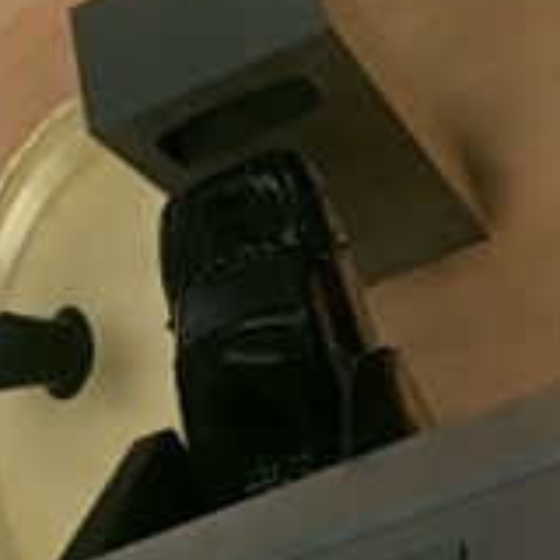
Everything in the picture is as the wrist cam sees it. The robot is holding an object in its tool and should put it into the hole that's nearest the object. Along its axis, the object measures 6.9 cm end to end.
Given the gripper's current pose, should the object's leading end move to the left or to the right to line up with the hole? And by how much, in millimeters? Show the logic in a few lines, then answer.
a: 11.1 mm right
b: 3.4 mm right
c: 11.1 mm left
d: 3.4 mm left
Leading end at (230, 171), hole at (239, 120)
Gap along the axis ≈ 8.9 mm
Pushed straight in, it lands at (219, 125)
Its miss has a component of 20.4 px to the left
Scale that way ≈ 6.02 px/mm
Offset = 20.4 / 6.02 = 3.4 mm
=> b
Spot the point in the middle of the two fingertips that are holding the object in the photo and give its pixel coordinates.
(293, 438)
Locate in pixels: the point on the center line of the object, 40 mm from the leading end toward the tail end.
(291, 410)
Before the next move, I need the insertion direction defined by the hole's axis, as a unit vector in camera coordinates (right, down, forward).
[-0.24, -0.77, 0.60]
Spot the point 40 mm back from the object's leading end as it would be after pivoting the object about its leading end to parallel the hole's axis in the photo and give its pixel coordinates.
(286, 410)
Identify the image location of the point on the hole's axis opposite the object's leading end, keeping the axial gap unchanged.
(250, 166)
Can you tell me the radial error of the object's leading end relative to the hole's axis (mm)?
3.4 mm
